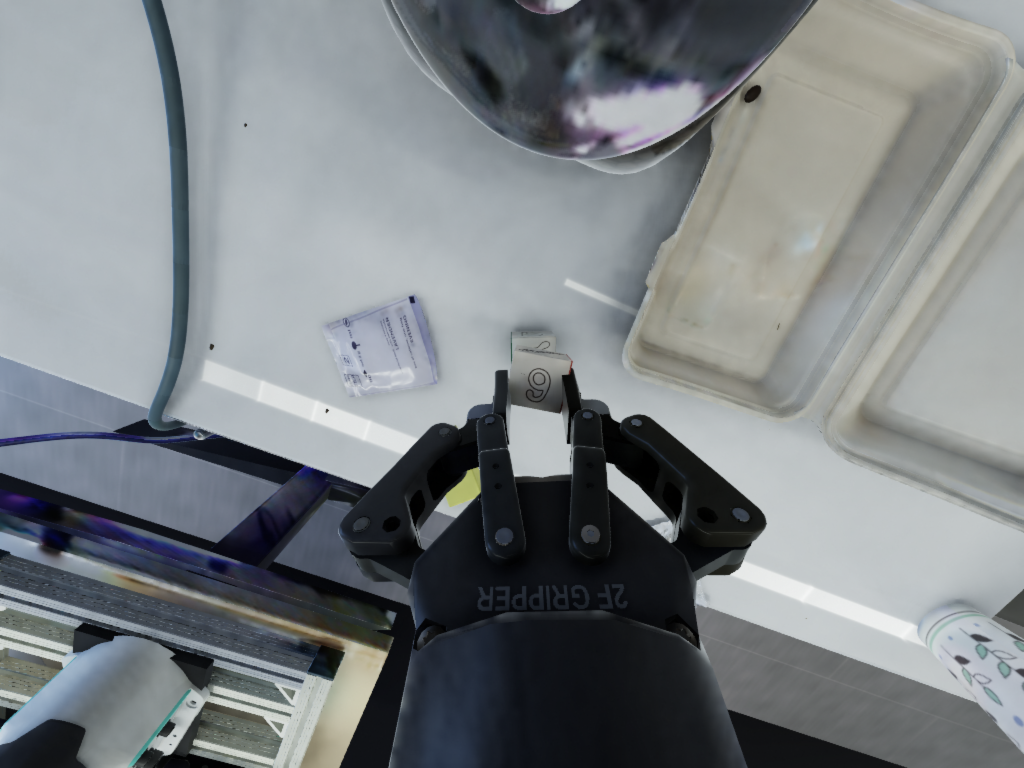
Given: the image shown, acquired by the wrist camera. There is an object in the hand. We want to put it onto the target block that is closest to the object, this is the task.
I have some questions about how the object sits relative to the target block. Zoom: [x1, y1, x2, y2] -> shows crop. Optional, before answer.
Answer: [490, 310, 610, 430]
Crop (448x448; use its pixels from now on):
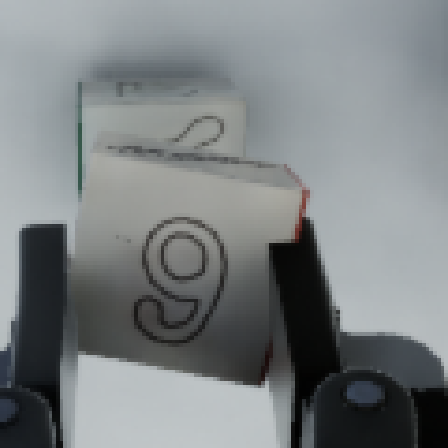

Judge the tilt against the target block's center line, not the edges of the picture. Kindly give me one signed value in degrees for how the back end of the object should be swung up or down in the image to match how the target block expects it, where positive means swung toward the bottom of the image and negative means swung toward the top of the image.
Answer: +6°

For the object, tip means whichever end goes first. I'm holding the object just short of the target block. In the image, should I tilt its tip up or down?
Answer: Up

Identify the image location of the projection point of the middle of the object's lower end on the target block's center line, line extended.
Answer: (171, 230)

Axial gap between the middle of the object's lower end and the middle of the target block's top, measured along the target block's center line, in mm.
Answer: Hard to tell from nearly end-on: roughly 20 to 45 mm. A look from the side would settle it.

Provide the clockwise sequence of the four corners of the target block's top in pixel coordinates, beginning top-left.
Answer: (75, 102), (248, 98), (246, 256), (80, 259)

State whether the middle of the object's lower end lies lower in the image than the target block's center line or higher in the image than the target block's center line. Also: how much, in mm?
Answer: Lower, 0.7 mm

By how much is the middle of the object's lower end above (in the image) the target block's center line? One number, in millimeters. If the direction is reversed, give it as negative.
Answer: -0.7

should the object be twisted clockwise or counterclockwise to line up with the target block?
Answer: counterclockwise

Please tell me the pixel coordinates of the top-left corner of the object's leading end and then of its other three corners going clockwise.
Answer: (96, 127), (287, 165), (248, 338), (62, 302)

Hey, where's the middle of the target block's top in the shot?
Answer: (162, 180)
